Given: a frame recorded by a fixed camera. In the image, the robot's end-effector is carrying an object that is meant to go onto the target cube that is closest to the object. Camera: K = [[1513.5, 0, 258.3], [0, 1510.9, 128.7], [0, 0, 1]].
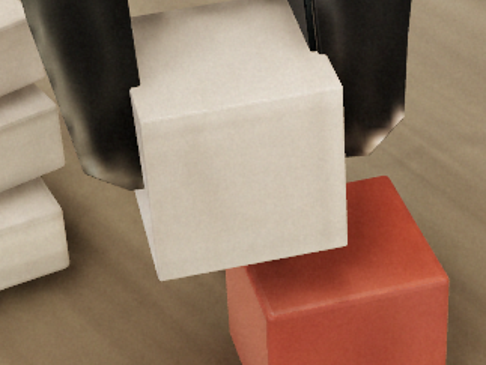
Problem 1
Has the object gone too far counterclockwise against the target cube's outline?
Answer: No

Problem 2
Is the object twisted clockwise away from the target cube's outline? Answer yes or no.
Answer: Yes
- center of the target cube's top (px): [331, 240]
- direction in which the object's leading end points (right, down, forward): [0.06, 0.82, 0.57]
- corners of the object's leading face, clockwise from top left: [129, 172], [301, 141], [348, 246], [159, 283]

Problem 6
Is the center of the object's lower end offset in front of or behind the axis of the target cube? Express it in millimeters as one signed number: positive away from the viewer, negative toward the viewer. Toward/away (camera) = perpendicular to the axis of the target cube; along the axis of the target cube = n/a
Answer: -0.5

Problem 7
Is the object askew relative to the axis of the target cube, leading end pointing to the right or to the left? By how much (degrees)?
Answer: 1.0 degrees right

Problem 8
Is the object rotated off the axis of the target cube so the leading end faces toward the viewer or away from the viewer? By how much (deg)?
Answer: 0.4 degrees toward

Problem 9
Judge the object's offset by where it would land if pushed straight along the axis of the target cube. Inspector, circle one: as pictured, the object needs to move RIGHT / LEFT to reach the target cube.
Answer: Right

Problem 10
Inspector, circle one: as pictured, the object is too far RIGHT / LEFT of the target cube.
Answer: Left

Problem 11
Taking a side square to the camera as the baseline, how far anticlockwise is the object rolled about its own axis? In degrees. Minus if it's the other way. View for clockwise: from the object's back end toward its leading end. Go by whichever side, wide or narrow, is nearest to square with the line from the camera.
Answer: +9.2
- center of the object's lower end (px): [234, 208]
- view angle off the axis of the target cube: 50.9 degrees
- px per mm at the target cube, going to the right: 6.4
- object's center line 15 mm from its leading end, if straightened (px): [229, 128]
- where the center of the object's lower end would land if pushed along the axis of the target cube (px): [236, 246]
